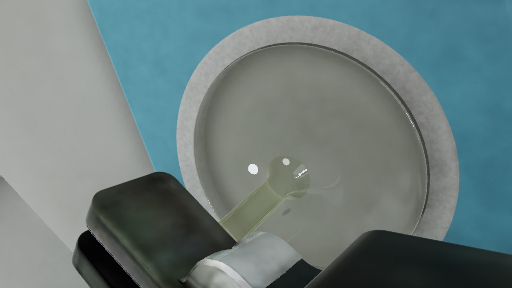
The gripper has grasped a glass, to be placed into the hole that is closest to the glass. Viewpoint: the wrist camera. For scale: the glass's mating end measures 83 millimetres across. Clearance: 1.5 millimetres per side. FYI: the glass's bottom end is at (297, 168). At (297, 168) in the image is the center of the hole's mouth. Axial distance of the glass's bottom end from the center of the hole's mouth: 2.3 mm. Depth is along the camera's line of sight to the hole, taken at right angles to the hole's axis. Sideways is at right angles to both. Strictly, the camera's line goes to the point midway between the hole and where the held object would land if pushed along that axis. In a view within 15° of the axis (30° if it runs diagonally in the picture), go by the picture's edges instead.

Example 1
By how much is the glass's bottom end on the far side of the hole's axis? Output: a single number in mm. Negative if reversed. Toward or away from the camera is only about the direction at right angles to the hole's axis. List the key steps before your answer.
Leading end at (297, 168), hole at (297, 168)
Gap along the axis ≈ 2.3 mm
Pushed straight in, it lands at (300, 166)
Its miss has a component of 4.0 px to the near side
Scale that way ≈ 2.49 px/mm
Offset = 4.0 / 2.49 = 1.6 mm
Answer: -1.6
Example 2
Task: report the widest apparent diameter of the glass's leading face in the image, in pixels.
248
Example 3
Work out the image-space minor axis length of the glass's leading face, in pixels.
214
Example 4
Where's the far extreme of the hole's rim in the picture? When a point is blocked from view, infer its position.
(230, 232)
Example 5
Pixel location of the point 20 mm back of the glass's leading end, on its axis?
(272, 191)
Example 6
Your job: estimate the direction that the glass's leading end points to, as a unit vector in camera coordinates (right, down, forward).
[0.45, -0.30, 0.84]
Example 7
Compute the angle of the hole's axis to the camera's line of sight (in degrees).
31
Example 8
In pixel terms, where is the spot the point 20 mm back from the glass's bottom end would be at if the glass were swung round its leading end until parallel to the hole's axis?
(273, 192)
